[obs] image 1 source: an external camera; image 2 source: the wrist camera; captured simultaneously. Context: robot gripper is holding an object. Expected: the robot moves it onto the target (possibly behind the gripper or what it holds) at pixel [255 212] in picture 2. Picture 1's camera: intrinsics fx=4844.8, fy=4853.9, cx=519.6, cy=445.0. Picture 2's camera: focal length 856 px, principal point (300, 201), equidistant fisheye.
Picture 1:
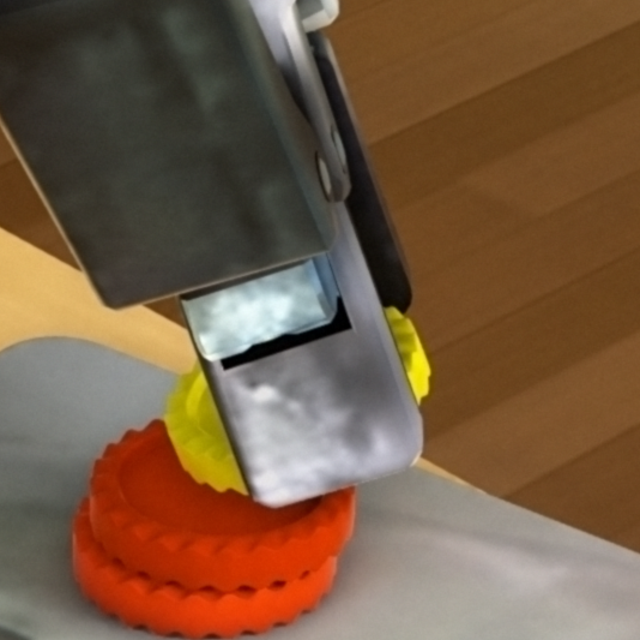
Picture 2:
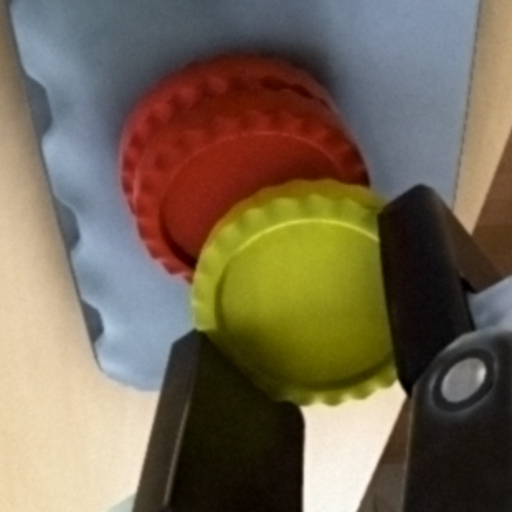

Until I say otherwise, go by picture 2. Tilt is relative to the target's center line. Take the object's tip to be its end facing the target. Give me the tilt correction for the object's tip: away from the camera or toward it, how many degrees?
Toward the camera, 18°

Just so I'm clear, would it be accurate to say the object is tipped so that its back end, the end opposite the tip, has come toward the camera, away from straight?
Yes

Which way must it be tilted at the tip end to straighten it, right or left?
left

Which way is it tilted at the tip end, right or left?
right

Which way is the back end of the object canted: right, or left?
It's canted left.

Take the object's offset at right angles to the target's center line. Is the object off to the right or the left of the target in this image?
The right

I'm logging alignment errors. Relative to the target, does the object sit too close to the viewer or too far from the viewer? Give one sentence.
It sits too far from the viewer.
